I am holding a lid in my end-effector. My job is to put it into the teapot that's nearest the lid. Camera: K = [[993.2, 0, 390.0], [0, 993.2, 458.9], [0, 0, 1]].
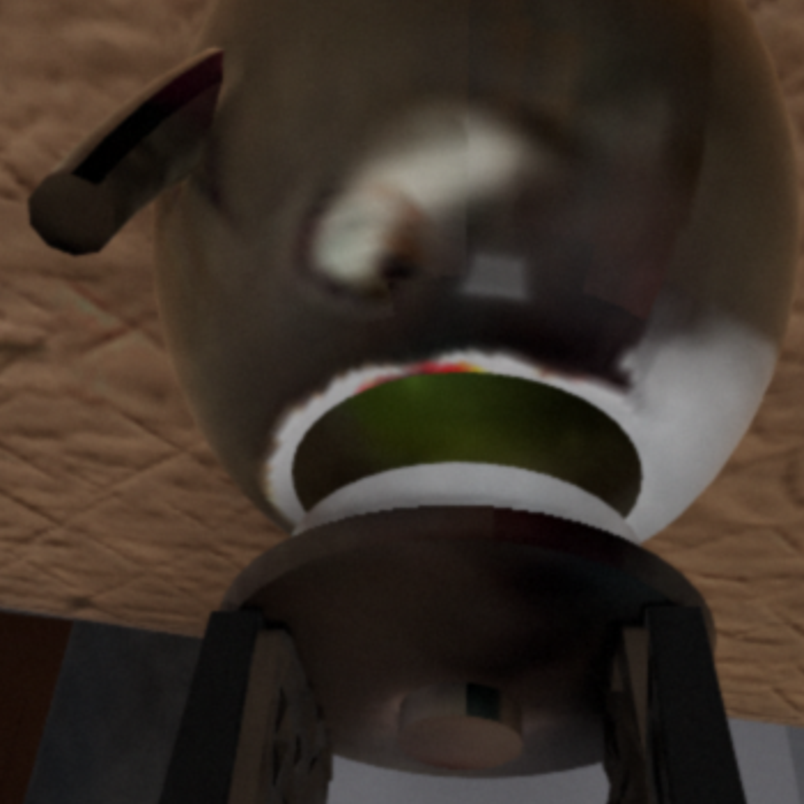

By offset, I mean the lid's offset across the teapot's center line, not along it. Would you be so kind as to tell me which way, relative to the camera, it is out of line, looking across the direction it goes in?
Toward the camera
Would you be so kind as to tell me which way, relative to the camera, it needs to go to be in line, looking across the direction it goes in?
Away from the camera
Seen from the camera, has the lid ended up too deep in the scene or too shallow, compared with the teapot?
Too shallow
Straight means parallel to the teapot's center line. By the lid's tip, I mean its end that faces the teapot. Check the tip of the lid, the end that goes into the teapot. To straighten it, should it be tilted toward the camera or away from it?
Toward the camera
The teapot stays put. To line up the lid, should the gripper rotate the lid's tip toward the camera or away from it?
Rotate the tip 3.5° toward the camera.
